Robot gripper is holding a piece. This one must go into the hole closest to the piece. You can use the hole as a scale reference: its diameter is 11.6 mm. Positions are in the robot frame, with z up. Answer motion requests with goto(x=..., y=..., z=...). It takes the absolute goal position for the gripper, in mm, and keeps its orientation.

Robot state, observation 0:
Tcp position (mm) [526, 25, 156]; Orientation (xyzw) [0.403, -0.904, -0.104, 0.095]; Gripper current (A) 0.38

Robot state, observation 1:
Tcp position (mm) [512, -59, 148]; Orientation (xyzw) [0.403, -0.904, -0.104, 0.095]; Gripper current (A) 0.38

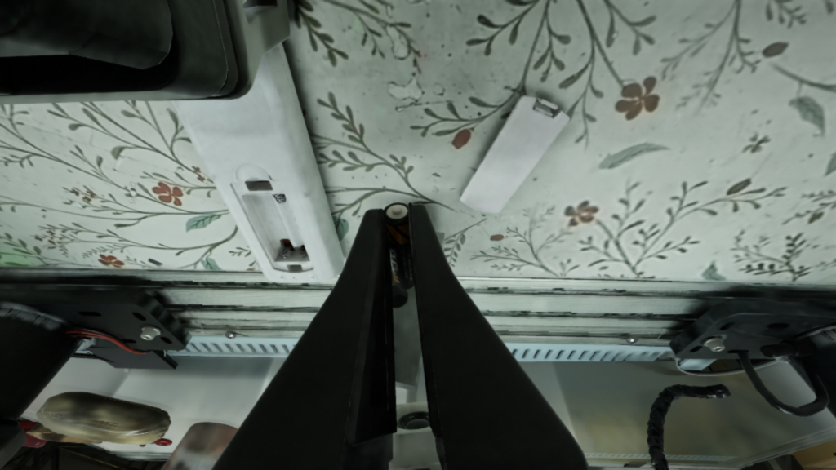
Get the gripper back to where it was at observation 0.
goto(x=526, y=25, z=156)

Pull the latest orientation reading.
[0.403, -0.904, -0.104, 0.095]
